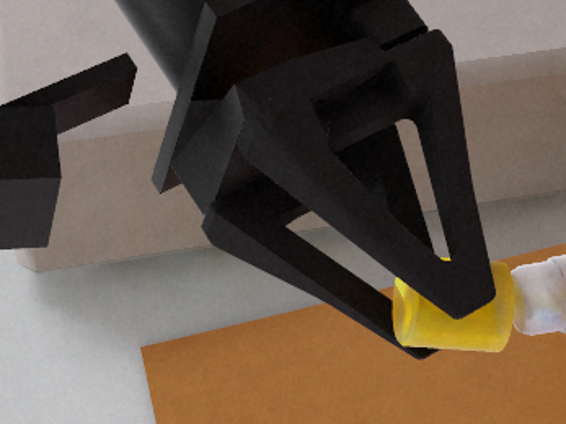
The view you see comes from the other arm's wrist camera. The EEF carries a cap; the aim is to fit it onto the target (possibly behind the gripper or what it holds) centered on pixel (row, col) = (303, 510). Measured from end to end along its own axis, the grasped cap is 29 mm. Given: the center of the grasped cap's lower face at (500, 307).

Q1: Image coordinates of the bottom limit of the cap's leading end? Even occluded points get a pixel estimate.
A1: (498, 352)
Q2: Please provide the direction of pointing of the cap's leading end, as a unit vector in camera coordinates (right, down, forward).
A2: [0.97, 0.10, 0.24]
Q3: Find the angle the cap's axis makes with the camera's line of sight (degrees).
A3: 71.7 deg
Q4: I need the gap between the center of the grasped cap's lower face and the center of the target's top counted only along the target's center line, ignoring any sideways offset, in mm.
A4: 5.3 mm
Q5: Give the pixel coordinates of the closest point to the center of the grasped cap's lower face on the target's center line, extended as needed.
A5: (493, 306)
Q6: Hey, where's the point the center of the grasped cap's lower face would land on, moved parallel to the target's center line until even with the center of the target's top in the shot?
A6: (517, 304)
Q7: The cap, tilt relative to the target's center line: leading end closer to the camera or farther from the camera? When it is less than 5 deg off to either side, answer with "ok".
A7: ok
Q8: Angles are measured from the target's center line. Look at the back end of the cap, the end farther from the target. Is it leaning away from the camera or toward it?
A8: Toward it
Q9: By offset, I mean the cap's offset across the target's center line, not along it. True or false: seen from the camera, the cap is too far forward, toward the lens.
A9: True
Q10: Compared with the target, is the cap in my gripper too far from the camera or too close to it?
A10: It's too close to the camera.
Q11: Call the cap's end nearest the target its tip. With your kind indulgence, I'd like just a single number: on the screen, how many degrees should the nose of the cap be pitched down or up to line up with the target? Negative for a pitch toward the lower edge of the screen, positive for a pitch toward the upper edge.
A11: +13.2°
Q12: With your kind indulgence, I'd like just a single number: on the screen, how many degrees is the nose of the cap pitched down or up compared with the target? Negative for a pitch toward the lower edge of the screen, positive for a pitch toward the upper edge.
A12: -13.2°
